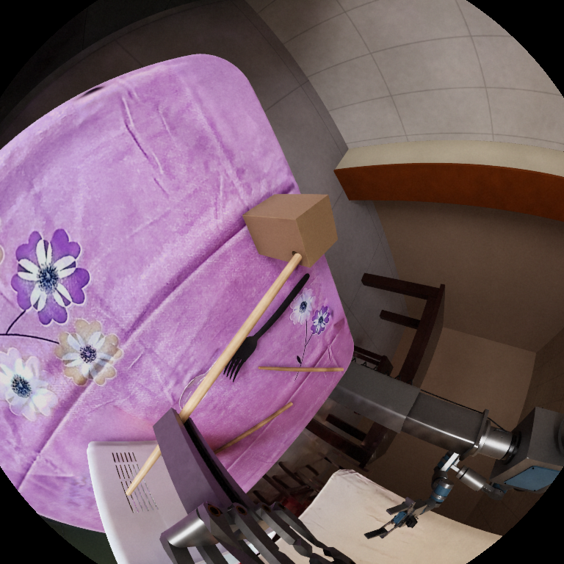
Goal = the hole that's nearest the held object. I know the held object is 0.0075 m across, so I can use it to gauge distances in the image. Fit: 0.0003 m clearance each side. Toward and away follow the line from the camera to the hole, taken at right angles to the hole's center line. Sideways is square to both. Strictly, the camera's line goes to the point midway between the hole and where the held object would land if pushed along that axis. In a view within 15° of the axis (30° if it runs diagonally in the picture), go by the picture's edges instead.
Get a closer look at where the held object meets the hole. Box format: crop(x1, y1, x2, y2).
crop(240, 220, 340, 320)
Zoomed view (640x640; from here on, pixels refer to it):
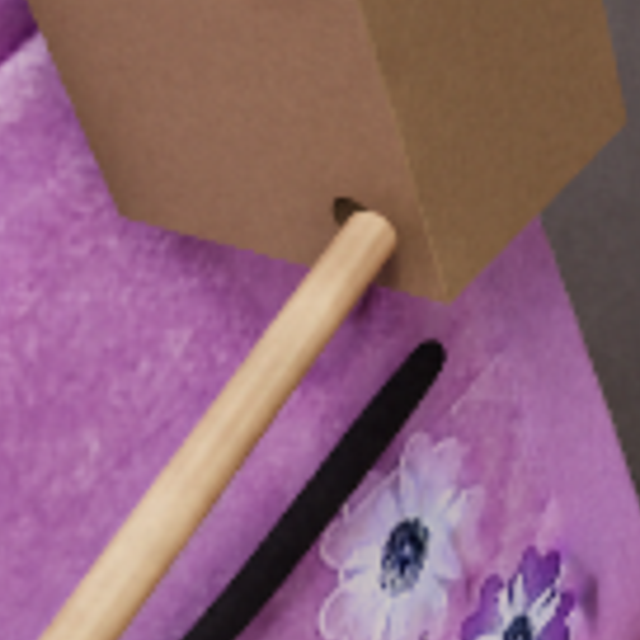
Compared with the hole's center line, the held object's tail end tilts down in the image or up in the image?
Down
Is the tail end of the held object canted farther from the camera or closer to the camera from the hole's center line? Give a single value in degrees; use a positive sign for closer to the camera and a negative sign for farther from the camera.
5
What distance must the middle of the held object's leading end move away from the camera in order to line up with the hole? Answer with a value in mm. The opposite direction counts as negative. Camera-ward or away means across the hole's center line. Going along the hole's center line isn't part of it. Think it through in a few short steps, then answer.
Leading end at [374, 229], hole at [354, 220]
Gap along the axis ≈ 1.2 mm
Pushed straight in, it lands at [380, 225]
Its miss has a component of 15.9 px closer to the camera
Scale that way ≈ 3.86 px/mm
Offset = 15.9 / 3.86 = 4.1 mm
Answer: 4.1
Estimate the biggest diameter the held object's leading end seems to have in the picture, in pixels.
53 px
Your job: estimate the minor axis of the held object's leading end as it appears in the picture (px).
33 px
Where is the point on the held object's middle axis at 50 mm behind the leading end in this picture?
[192, 482]
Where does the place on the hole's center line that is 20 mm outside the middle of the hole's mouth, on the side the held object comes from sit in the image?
[266, 300]
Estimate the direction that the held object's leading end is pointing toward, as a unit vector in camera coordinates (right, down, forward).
[0.50, -0.69, 0.52]
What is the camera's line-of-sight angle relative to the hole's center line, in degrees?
56 degrees
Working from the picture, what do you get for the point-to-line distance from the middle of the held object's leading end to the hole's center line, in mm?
5.1 mm
